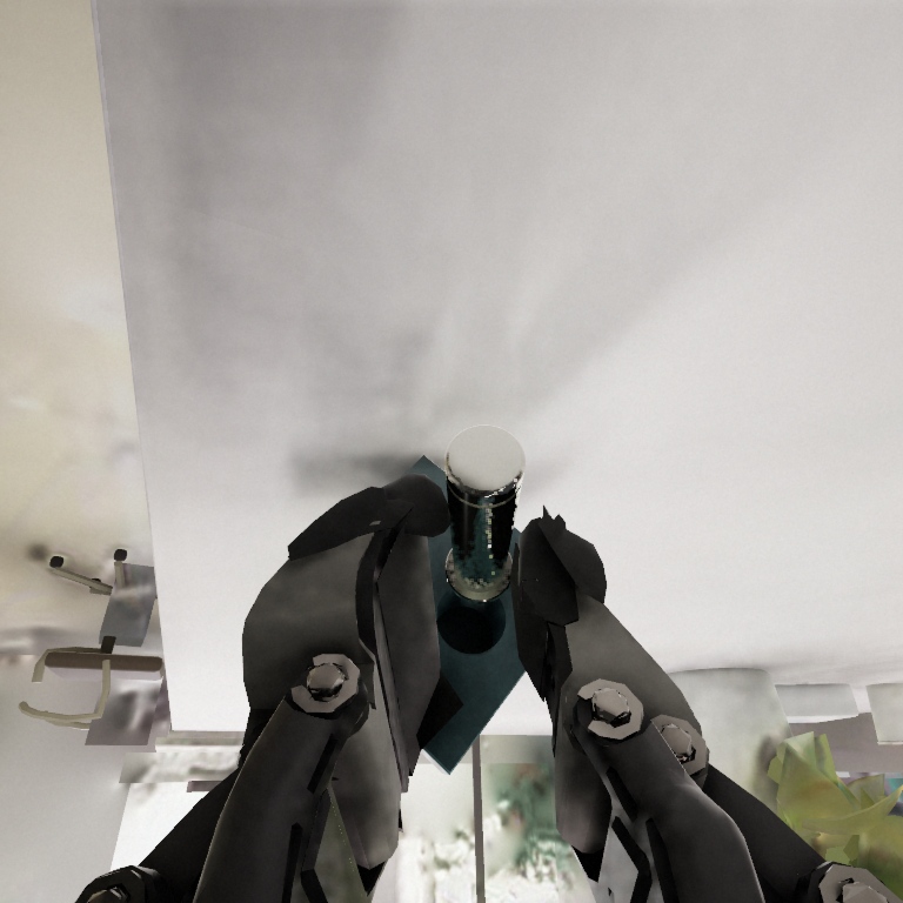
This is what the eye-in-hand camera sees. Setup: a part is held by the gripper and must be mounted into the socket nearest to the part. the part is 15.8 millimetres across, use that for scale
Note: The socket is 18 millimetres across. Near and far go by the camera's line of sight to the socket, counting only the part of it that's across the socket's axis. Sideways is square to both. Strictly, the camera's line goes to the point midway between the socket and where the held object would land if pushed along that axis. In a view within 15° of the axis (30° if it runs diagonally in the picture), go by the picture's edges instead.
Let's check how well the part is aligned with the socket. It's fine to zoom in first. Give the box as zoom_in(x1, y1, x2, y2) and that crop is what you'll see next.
zoom_in(320, 390, 590, 660)
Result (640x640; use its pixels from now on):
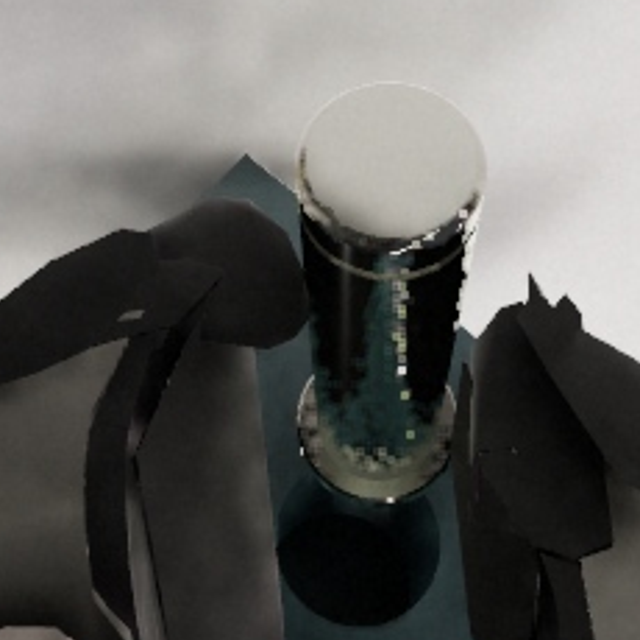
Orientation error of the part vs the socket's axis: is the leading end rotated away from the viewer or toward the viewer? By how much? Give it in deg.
Away, 3°
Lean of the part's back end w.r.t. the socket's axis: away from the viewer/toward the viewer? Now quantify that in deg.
Toward, 3°
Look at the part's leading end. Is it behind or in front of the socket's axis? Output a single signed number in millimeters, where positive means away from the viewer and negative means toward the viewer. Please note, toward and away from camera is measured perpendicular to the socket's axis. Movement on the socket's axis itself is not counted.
7
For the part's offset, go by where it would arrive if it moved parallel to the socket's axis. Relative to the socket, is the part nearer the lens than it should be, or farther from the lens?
Farther
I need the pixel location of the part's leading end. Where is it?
(377, 428)
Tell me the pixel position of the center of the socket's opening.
(357, 539)
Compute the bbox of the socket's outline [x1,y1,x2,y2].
[275, 457, 440, 626]
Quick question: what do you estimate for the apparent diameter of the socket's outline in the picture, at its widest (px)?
171 px
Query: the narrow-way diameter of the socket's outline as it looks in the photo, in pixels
163 px
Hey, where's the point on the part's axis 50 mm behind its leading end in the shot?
(388, 216)
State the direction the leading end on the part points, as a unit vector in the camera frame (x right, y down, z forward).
[0.03, 0.47, 0.88]
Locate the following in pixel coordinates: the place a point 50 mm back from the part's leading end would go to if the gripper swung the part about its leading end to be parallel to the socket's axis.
(461, 201)
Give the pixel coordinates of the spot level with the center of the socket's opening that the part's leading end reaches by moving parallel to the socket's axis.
(359, 475)
